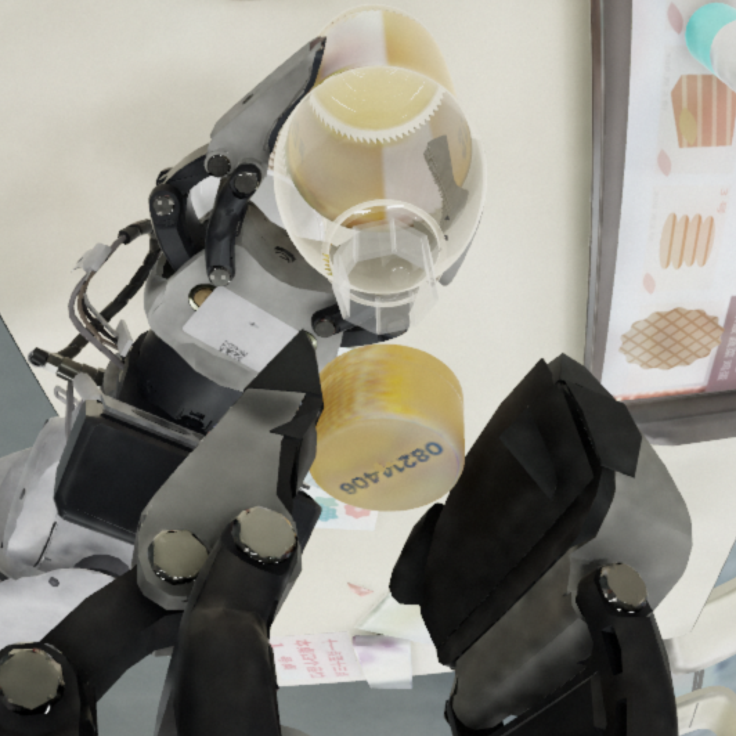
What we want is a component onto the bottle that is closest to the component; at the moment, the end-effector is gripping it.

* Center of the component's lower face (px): (387, 399)
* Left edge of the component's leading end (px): (312, 399)
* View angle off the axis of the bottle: 36°
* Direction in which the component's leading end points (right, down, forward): [0.05, -0.72, 0.69]
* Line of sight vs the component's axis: 45°
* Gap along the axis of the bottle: 30.5 mm
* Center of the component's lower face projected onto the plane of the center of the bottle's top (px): (382, 304)
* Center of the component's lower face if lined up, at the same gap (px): (391, 389)
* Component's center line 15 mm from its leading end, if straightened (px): (390, 458)
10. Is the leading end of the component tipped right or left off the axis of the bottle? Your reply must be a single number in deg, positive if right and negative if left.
4
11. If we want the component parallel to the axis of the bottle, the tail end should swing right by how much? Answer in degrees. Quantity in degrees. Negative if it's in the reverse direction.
4
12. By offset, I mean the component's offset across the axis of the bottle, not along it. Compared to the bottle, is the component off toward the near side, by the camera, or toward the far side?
Toward the far side, 2.7 mm.
